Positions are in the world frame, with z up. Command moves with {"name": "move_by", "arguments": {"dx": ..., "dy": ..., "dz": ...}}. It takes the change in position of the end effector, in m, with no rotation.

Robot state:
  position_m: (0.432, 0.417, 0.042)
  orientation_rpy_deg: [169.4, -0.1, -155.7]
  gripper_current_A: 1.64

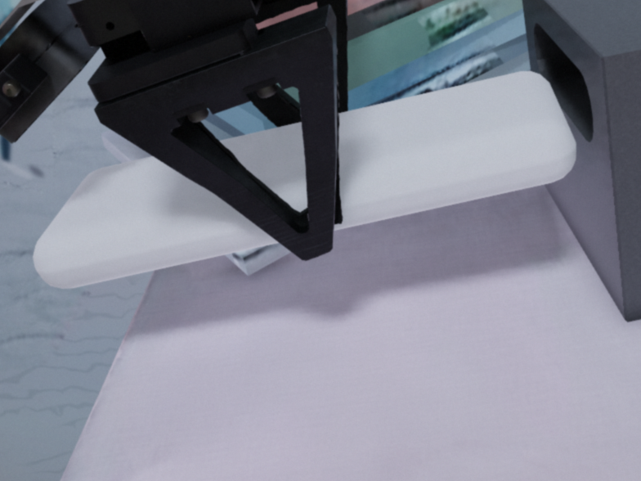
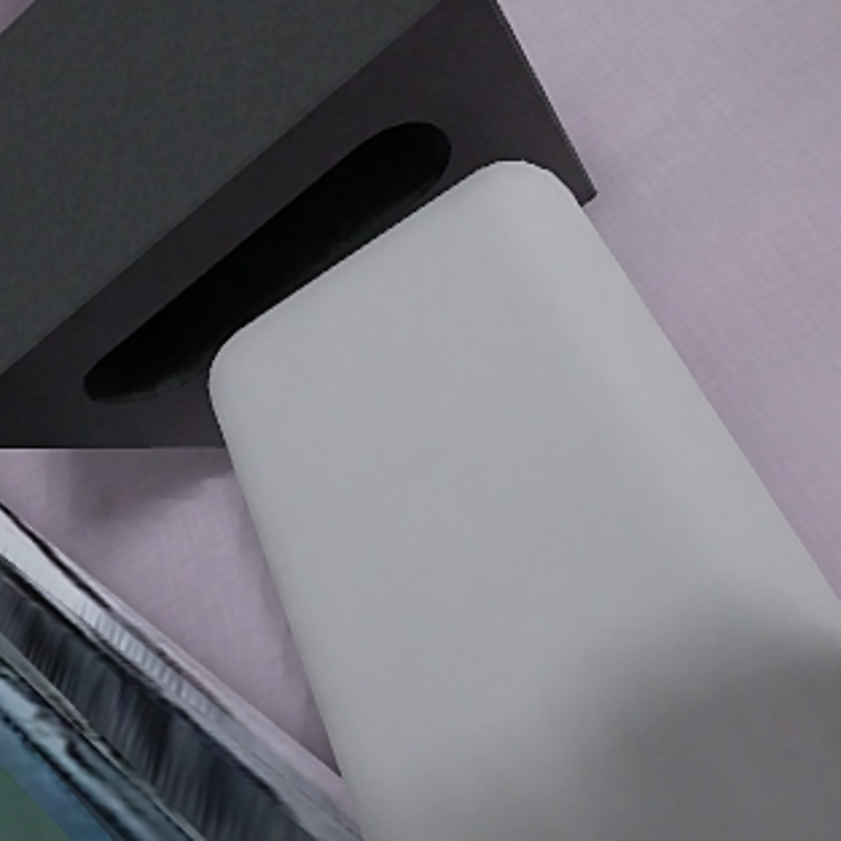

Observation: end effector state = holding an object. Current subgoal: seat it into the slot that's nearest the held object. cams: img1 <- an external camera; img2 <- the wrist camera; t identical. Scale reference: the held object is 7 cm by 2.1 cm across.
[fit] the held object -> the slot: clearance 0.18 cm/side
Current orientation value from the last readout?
[169.4, -0.1, -155.7]
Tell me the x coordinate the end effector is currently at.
0.432
